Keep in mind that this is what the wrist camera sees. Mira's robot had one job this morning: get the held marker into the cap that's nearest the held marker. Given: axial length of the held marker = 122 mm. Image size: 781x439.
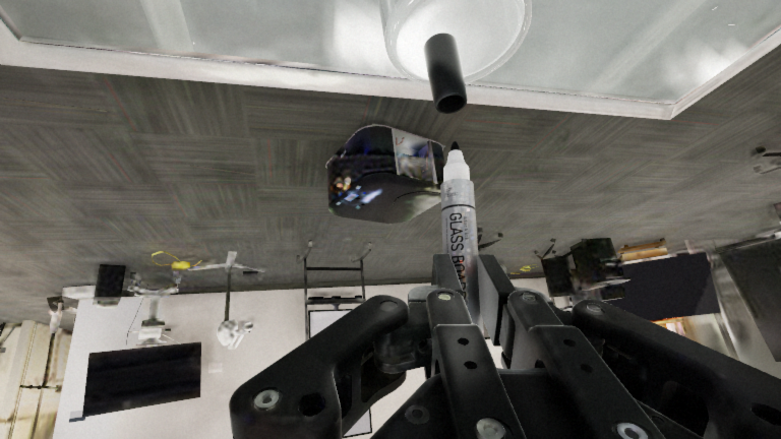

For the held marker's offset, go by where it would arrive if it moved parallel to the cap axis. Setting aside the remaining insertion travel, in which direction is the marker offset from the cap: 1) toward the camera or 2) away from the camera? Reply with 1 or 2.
2

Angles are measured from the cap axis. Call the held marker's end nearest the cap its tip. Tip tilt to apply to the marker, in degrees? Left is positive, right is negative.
+6.5°

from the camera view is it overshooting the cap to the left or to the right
to the left

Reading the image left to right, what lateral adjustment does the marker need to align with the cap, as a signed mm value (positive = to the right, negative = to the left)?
+1.8 mm

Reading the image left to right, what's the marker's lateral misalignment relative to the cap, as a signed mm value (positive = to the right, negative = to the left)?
-1.8 mm
